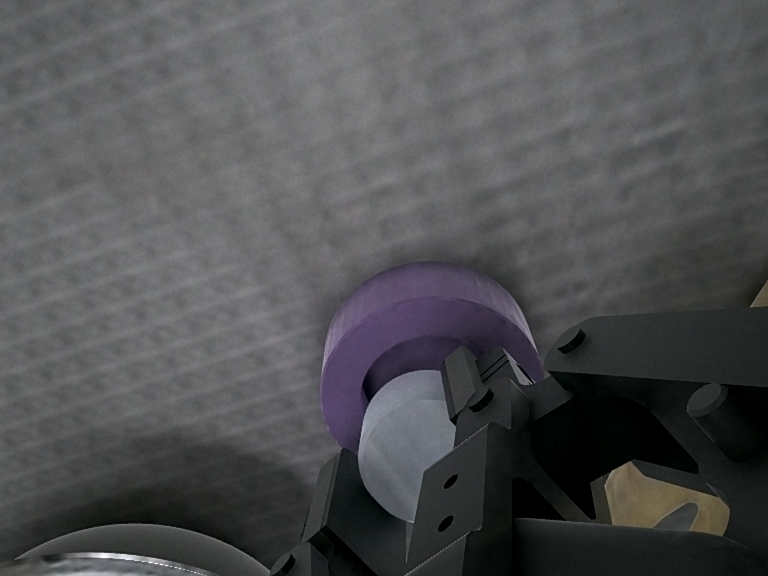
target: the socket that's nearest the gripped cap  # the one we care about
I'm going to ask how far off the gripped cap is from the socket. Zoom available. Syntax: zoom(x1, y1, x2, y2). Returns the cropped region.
zoom(300, 290, 580, 570)
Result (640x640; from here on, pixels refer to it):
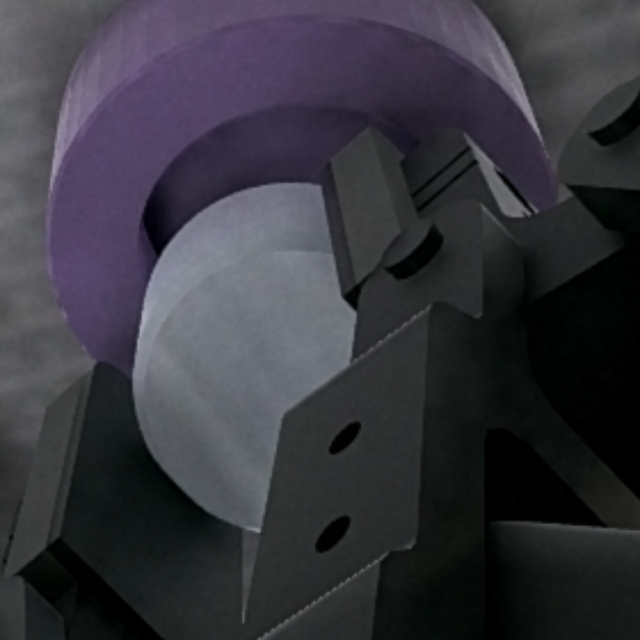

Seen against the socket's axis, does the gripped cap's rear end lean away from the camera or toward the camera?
Toward

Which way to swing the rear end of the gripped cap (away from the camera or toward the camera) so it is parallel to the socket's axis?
Away

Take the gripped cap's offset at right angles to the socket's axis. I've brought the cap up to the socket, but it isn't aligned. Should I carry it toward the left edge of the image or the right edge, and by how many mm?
The right edge, 2.0 mm

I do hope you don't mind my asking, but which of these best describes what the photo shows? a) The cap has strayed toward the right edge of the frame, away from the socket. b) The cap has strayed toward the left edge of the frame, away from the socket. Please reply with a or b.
b

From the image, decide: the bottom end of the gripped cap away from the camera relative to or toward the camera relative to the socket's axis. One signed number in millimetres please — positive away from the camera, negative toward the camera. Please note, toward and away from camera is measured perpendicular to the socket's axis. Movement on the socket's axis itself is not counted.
6.1

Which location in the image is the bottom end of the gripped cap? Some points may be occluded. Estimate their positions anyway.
(292, 326)

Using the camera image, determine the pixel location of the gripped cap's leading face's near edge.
(278, 183)

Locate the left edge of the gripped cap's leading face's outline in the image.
(143, 338)

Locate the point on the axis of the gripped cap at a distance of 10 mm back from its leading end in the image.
(294, 365)

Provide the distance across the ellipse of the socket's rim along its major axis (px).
331

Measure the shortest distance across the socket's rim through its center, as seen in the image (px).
275

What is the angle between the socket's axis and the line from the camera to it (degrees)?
34

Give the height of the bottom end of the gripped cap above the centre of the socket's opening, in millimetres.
5.2

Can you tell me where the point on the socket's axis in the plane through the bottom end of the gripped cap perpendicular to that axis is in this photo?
(306, 276)

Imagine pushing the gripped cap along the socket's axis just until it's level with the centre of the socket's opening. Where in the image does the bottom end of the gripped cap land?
(289, 296)

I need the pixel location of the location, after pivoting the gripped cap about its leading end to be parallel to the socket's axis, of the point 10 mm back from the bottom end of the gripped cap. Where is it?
(297, 387)

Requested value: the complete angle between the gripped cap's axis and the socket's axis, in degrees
14
